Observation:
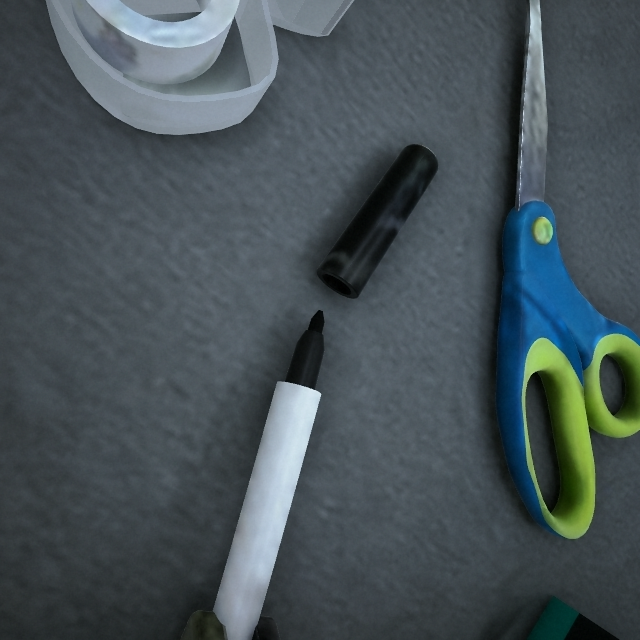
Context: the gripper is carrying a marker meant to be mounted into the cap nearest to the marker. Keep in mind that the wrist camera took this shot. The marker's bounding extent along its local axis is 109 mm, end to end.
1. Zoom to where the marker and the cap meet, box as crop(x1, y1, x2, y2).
crop(180, 250, 380, 450)
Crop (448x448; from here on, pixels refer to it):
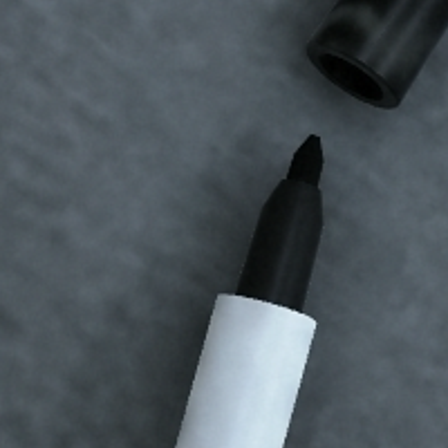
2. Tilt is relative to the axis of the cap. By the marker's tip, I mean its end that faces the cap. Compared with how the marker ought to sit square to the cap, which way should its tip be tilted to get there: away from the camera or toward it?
Toward it
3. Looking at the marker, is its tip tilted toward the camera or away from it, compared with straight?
away
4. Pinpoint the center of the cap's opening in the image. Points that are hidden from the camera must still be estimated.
(350,77)
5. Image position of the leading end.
(314,136)
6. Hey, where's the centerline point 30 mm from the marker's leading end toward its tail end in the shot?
(251,367)
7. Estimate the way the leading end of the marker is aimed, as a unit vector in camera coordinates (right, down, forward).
[0.25, -0.92, 0.28]
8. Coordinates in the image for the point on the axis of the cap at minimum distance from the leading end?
(311,137)
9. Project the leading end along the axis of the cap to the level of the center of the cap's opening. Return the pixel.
(355,75)
